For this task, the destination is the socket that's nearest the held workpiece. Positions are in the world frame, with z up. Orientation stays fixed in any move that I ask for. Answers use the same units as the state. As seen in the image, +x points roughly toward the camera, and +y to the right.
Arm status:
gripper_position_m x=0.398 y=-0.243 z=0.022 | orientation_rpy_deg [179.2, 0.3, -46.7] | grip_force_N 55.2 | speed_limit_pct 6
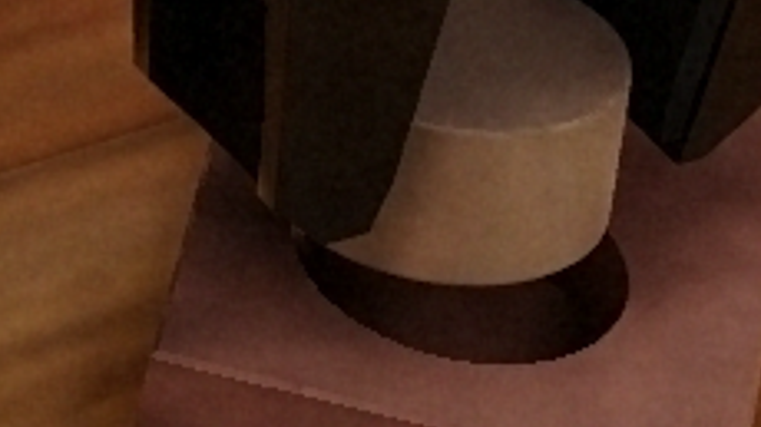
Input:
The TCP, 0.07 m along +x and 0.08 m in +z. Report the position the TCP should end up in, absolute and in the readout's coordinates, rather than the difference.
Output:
x=0.468 y=-0.243 z=0.102
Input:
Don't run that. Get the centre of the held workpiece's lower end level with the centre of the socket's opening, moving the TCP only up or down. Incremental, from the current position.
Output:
x=0.000 y=0.000 z=-0.004
